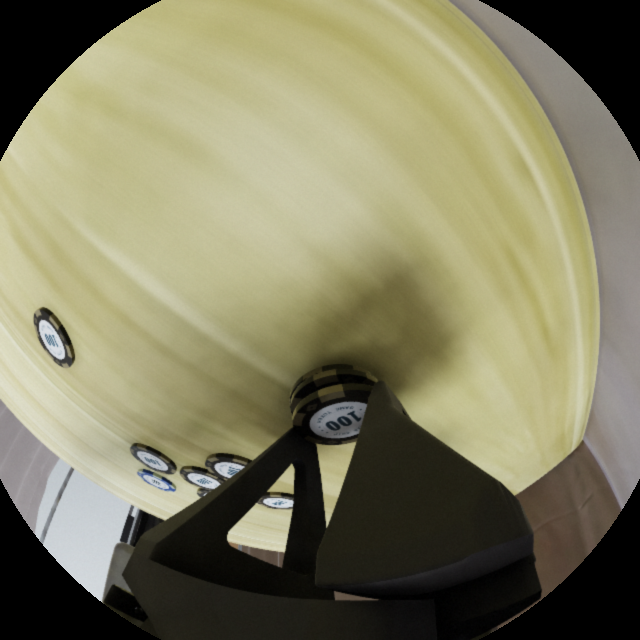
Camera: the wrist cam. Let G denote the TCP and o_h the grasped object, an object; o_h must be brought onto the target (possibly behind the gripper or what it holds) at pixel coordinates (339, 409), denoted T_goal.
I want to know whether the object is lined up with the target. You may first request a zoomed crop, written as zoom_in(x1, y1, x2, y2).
zoom_in(240, 310, 410, 480)
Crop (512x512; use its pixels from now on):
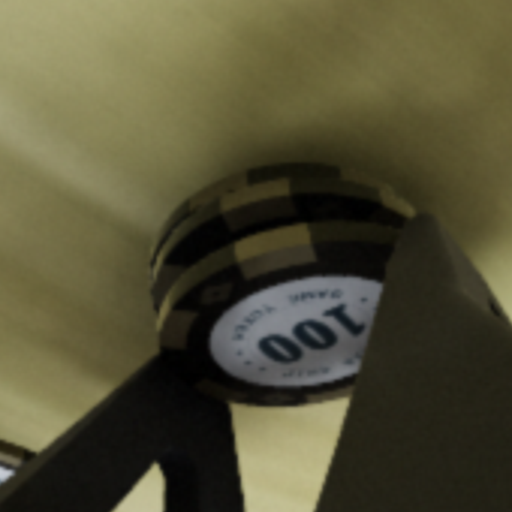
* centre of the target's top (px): (298, 300)
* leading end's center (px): (307, 318)
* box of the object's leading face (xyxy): [158, 220, 450, 389]
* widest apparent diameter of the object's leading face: 296 px
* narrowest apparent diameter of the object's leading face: 163 px
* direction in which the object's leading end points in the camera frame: [-0.09, -0.54, 0.83]
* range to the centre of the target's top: 10.5 cm
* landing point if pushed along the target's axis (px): (304, 301)
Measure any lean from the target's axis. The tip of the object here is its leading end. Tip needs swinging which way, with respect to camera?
Away from the camera.
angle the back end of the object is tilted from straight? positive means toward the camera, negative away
-5°
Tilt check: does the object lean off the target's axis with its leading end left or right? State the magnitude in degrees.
2° left
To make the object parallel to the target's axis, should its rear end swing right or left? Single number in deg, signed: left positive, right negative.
2
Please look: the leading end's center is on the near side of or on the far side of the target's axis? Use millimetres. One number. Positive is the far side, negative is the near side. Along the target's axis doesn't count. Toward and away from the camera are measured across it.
0.5
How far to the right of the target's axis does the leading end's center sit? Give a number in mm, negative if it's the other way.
0.9
